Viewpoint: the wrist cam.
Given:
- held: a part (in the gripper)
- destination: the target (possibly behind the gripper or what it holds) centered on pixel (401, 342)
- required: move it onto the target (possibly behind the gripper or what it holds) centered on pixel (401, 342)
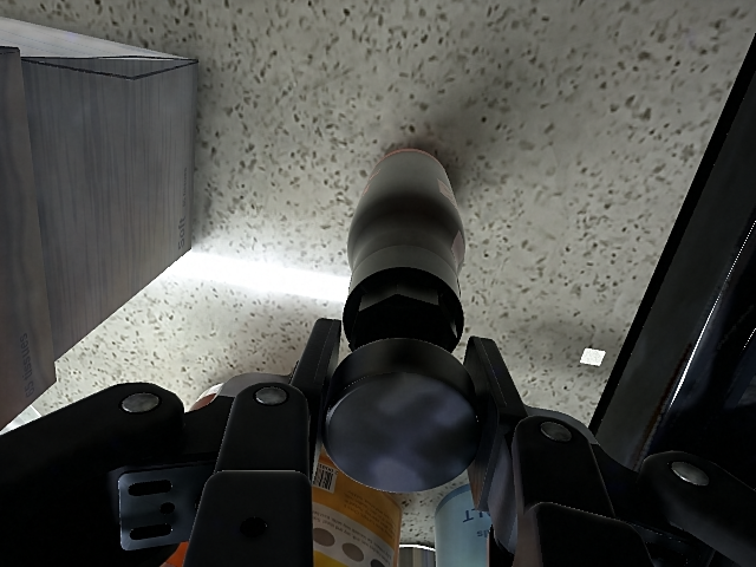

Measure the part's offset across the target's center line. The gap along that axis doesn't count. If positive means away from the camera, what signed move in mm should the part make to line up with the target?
-4.3 mm
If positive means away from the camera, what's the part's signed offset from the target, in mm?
+4.3 mm
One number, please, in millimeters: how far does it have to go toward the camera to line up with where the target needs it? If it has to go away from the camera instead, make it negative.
+4.3 mm
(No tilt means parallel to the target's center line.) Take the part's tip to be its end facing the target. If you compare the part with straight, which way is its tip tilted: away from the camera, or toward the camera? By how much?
Toward the camera, 2 degrees
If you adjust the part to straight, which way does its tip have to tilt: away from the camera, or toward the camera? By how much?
Away from the camera, 2 degrees
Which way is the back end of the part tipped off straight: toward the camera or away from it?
The back end is tipped away from the camera.
